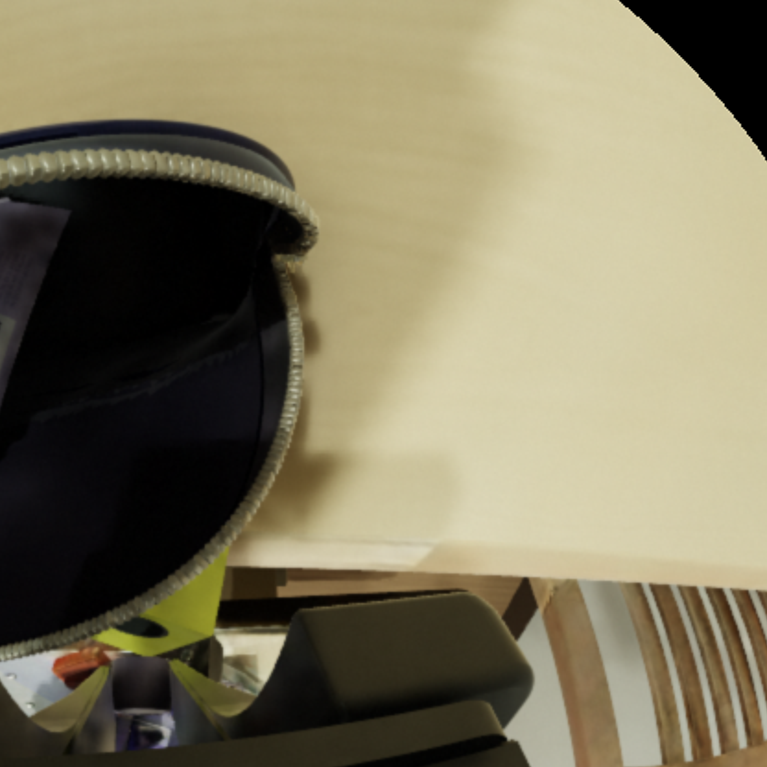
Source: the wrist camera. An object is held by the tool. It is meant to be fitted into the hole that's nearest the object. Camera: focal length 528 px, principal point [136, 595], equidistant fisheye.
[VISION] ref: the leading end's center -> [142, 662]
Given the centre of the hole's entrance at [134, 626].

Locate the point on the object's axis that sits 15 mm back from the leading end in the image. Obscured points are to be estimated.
[141, 712]

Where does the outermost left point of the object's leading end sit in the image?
[111, 661]

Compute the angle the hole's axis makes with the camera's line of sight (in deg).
73.8 deg

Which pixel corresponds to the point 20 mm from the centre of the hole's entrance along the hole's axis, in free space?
[119, 687]

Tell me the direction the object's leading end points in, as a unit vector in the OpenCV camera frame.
[0.02, -0.94, 0.33]

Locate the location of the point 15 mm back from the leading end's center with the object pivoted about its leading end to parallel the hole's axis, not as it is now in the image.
[130, 710]

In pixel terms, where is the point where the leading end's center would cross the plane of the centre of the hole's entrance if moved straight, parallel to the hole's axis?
[150, 625]

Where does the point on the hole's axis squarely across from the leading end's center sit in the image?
[125, 661]

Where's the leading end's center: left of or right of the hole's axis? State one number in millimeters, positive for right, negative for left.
4.8

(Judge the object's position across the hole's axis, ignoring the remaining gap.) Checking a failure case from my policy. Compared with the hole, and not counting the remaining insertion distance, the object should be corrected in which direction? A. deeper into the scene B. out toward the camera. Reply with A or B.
A

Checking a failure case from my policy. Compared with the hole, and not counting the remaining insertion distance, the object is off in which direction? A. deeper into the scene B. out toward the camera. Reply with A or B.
B

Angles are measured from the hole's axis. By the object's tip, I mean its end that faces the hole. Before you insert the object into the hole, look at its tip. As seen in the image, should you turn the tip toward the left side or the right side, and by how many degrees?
The right side, 11.9 degrees
